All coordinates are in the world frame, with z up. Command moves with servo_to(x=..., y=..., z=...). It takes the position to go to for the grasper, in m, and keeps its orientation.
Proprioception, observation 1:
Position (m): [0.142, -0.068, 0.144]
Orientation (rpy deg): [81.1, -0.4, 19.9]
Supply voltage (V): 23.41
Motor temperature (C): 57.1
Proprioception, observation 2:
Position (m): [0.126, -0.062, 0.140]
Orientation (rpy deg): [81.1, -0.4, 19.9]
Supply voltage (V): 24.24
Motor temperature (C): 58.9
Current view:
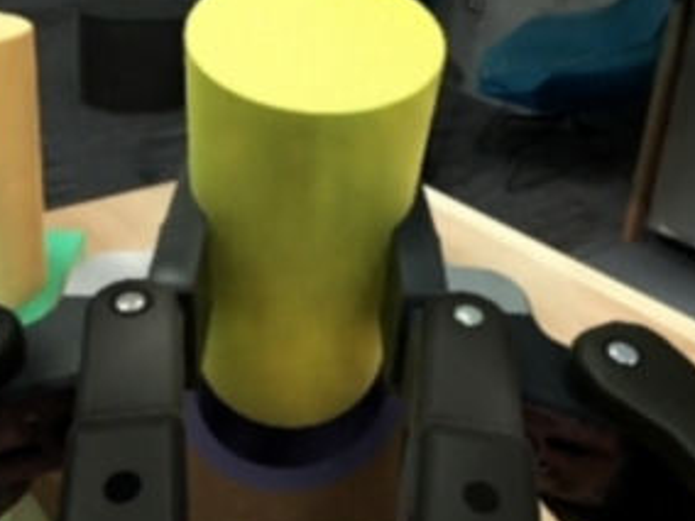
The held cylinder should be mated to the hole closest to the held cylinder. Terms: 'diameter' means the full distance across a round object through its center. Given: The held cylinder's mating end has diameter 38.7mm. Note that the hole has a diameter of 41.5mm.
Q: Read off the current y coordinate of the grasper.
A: -0.062
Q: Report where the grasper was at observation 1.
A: [0.142, -0.068, 0.144]
